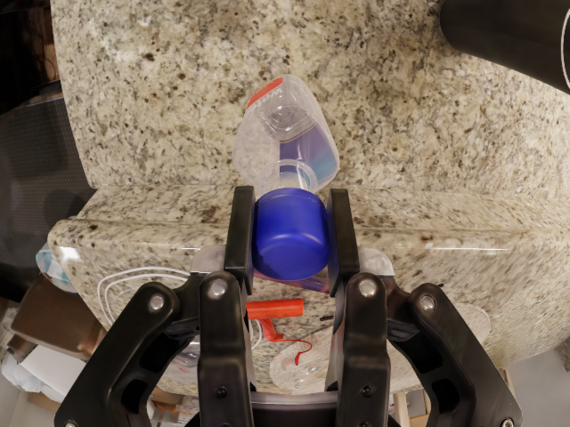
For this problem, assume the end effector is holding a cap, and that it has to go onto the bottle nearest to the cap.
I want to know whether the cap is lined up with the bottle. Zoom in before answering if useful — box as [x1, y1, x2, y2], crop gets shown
[210, 120, 380, 290]
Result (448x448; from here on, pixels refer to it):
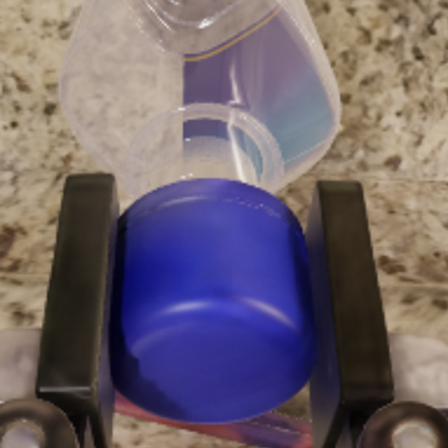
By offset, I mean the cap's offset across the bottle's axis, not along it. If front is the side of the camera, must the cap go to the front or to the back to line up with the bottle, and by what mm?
To the back, 11 mm.
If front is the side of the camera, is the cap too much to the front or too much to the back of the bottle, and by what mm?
Too much to the front, 11 mm.
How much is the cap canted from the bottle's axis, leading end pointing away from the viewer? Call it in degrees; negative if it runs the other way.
-8
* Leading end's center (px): (207, 251)
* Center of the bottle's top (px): (205, 228)
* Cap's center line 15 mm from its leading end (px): (209, 327)
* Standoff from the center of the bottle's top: 0.022 m
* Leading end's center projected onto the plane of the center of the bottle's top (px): (205, 177)
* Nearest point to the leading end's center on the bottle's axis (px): (207, 306)
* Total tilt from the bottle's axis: 8°
